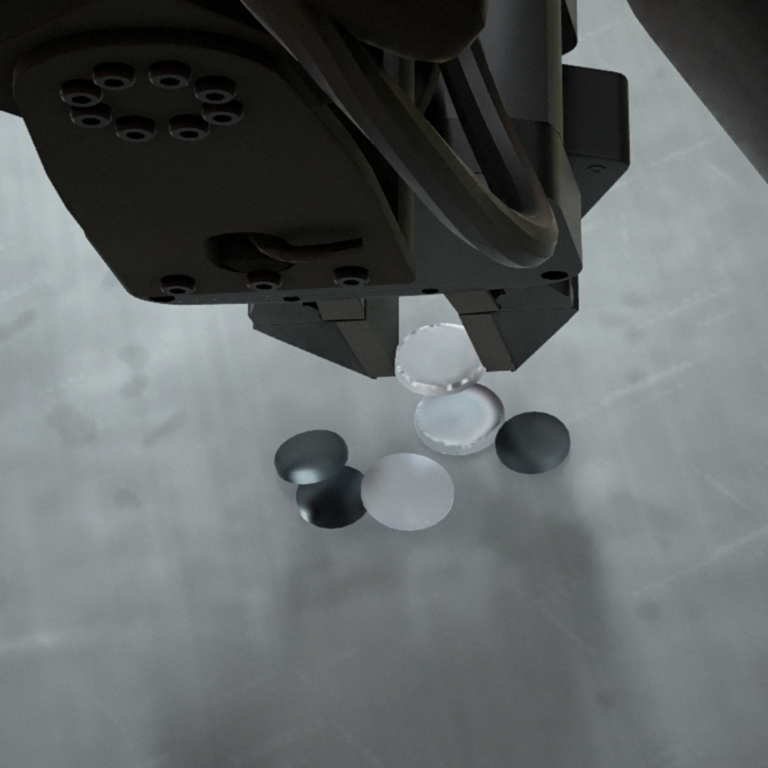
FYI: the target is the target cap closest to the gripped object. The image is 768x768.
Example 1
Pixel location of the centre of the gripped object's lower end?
[441, 363]

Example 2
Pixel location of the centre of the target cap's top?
[459, 412]

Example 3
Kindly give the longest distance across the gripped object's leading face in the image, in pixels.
95 px

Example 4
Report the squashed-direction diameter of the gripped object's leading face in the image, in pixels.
65 px

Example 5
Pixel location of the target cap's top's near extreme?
[463, 446]

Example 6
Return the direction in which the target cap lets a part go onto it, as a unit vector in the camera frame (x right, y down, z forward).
[0.10, 0.67, 0.74]

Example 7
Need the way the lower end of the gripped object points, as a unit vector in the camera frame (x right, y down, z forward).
[0.11, 0.72, 0.69]

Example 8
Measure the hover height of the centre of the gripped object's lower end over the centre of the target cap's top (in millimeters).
27 mm

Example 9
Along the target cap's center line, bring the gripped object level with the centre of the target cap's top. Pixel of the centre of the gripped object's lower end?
[451, 450]

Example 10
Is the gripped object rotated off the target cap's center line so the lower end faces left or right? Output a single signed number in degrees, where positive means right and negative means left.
0

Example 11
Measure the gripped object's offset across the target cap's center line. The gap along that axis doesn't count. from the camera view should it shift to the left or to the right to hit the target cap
to the right

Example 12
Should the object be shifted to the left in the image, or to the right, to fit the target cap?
It should be shifted to the right.

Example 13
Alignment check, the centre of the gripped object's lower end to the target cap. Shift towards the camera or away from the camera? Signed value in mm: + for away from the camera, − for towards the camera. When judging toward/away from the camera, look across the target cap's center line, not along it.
10

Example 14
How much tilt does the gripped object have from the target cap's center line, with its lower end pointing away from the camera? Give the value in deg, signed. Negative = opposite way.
-4
